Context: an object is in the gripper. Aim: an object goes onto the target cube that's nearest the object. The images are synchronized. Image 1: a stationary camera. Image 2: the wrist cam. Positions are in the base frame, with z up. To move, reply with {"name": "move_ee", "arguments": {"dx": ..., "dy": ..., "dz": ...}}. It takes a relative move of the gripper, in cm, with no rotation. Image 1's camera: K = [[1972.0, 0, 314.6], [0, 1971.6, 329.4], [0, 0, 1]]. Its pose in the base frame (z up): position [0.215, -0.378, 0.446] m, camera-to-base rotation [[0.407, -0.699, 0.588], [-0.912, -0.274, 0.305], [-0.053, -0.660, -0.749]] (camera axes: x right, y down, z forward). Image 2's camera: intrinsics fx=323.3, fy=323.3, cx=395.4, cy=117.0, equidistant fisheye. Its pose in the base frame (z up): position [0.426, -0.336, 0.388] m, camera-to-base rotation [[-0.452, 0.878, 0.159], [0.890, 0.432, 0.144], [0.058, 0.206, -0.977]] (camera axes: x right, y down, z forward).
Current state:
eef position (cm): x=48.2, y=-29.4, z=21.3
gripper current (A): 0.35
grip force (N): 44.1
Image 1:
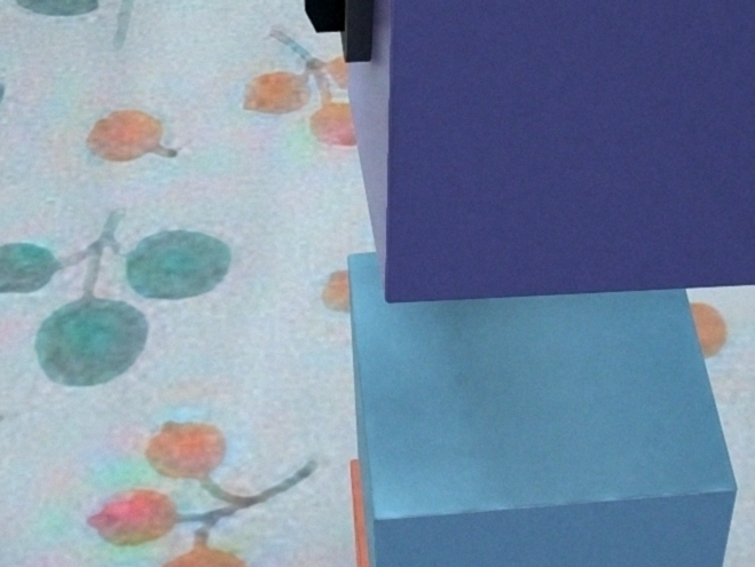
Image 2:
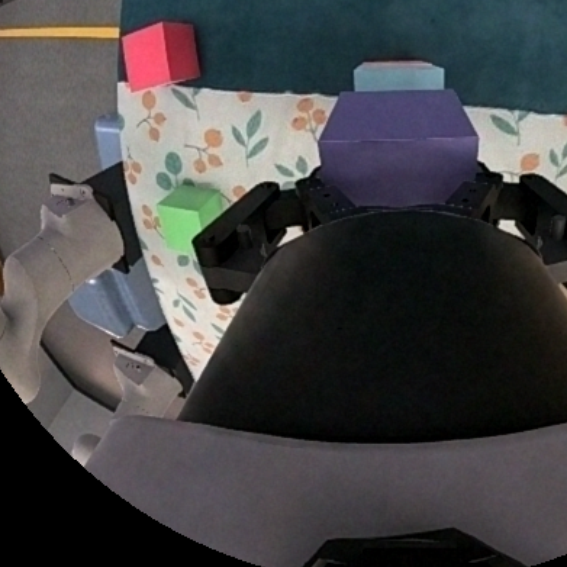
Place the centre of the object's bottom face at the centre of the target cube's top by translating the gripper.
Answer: {"name": "move_ee", "arguments": {"dx": -1.1, "dy": -0.1, "dz": -4.1}}
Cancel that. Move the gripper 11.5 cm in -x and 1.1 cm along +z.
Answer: {"name": "move_ee", "arguments": {"dx": -11.5, "dy": 0.0, "dz": 1.1}}
